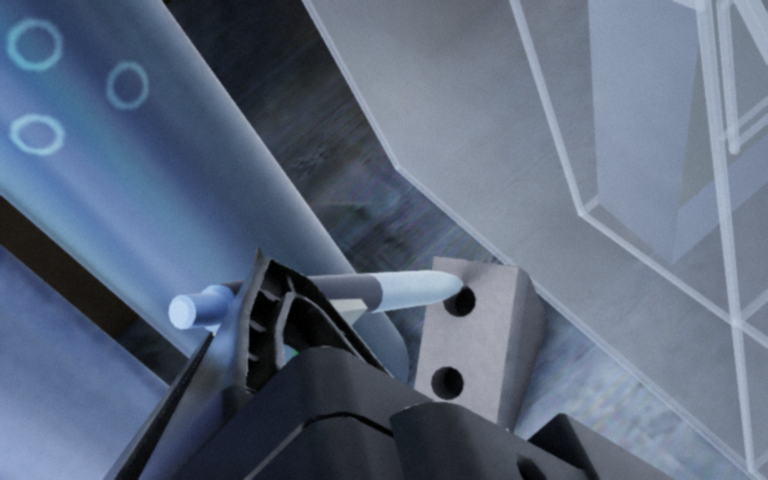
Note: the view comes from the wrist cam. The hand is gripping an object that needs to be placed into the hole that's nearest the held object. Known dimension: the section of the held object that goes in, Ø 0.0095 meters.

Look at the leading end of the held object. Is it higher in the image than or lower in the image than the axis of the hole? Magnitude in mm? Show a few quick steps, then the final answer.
Leading end at [459, 284], hole at [459, 300]
Gap along the axis ≈ 1.0 mm
Pushed straight in, it lands at [460, 284]
Its miss has a component of 16.3 px toward the top of the picture
Scale that way ≈ 2.9 px/mm
Offset = 16.3 / 2.9 = 5.6 mm
Answer: higher, 5.6 mm
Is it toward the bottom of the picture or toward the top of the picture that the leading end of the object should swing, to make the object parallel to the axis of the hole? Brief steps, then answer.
Leading end at [459, 284]
50 mm back along its center line: [400, 289]
If it were straight, that would be at [426, 271]
The difference has a component of 17.5 px toward the bottom of the picture
At about 3.5 px/mm, that's 17.5 / 3.5 = 5.0 mm
Its rear end leans asin(5.0 / 50) = 6° that way, so its leading end points toward the top of the picture
Answer: down
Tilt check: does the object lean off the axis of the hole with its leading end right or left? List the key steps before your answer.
Leading end at [459, 284]
50 mm back along its center line: [400, 289]
If it were straight, that would be at [426, 271]
The difference has a component of 27.4 px left
At about 3.41 px/mm, that's 27.4 / 3.41 = 8.0 mm
Its rear end leans asin(8.0 / 50) = 9° that way, so its leading end points right
Answer: right
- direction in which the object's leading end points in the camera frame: [0.43, 0.02, 0.90]
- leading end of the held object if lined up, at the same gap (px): [458, 300]
